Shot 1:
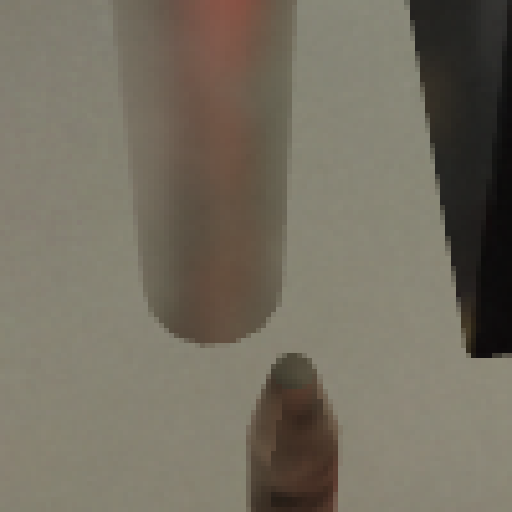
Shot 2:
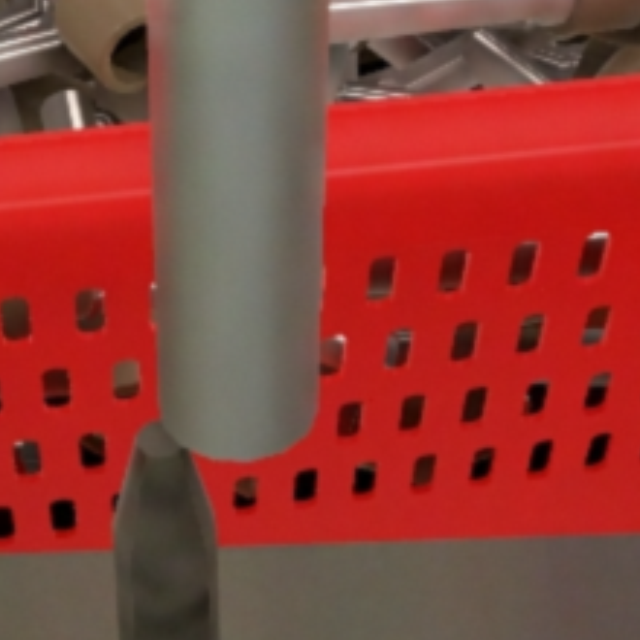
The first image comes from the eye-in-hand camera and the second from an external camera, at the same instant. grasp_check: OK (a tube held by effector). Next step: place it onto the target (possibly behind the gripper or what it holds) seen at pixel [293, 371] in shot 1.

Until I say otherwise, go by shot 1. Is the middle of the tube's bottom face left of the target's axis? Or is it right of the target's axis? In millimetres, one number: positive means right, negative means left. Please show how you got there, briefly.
Lower end at [213, 283], target at [293, 371]
Gap along the axis ≈ 9.7 mm
Pushed straight on, it lands at [216, 339]
Its miss has a component of 75.7 px left
Scale that way ≈ 11.12 px/mm
Offset = 75.7 / 11.12 = 6.8 mm
Answer: -6.8
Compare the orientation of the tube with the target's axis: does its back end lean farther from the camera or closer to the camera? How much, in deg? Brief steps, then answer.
If it were straight, the tube would be seen about 33° from end-on
It's seen about 25° from end-on
Its back end leans 33 - 25 = 8° closer to the camera, so its lower end points farther from the camera
Answer: 8 degrees closer
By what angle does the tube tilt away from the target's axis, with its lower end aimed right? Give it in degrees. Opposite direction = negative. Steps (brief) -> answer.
Lower end at [213, 283]
30 mm back along its center line: [207, 108]
If it were straight, that would be at [199, 64]
The difference has a component of 7.0 px right
At about 13.81 px/mm, that's 7.0 / 13.81 = 0.5 mm
Its back end leans asin(0.5 / 30) = 1° that way, so its lower end points left
Answer: -1
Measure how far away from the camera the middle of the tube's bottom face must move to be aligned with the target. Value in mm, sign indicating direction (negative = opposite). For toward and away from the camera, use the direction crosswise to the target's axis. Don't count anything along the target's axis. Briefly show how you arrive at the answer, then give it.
Shot 1: lower end at [213, 283], target at [293, 371]
Shot 2: lower end at [238, 406], target at [161, 438]
Let g be the gap along the axis, d the offset away from shot 1's camera, and s the offset to the right in shot 1
s ≈ -6.8 mm
In shot 1 it looks 7.8 mm out along the axis: 0.5 g + 0.87 d + 0.04 s = 7.8
In shot 2 it looks 2.1 mm out along the axis: 0.63 g - 0.76 d + 0.16 s = 2.1
Solving: g = 9.6 mm, d = 3.8 mm
Answer: -3.8
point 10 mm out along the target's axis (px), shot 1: [293, 315]
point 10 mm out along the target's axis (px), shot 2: [157, 357]
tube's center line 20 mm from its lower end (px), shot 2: [238, 197]
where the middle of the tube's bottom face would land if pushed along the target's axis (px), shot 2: [238, 484]
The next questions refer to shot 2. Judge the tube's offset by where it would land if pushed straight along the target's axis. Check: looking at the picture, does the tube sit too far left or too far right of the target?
Too far right
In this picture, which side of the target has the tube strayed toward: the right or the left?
It has strayed toward the right.
